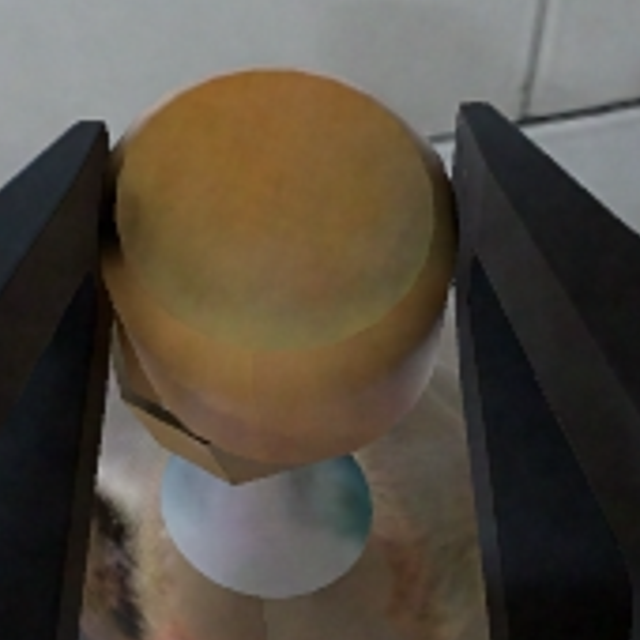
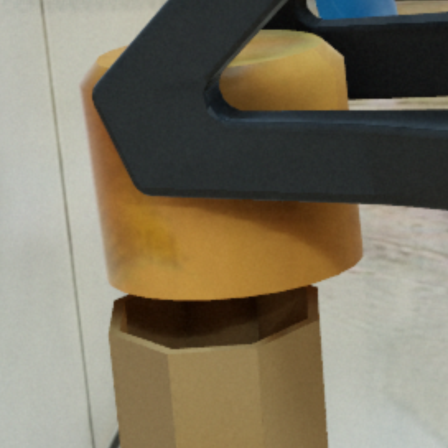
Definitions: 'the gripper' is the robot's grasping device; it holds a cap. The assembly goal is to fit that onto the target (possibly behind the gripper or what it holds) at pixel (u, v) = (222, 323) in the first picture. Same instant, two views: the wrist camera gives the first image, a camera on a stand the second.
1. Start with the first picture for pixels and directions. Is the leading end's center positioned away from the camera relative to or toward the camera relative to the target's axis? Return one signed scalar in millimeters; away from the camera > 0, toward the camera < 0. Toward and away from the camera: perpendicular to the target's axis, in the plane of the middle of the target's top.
-3.1
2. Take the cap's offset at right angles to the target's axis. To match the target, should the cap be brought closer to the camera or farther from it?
Farther
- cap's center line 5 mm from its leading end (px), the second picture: (231, 226)
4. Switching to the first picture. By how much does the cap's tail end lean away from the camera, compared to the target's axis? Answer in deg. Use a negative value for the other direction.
0.9
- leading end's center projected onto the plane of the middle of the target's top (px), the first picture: (289, 327)
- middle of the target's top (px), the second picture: (214, 309)
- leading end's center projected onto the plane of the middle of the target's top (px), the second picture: (237, 287)
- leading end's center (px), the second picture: (235, 263)
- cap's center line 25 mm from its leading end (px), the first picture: (291, 220)
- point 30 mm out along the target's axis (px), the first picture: (179, 221)
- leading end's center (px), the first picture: (287, 318)
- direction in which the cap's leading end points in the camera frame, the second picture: [0.07, 0.96, 0.28]
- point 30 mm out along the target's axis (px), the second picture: (195, 85)
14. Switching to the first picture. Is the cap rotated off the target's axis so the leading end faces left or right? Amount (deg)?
left, 6.3°
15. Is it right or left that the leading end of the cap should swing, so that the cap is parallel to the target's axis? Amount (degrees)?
right, 6.3°
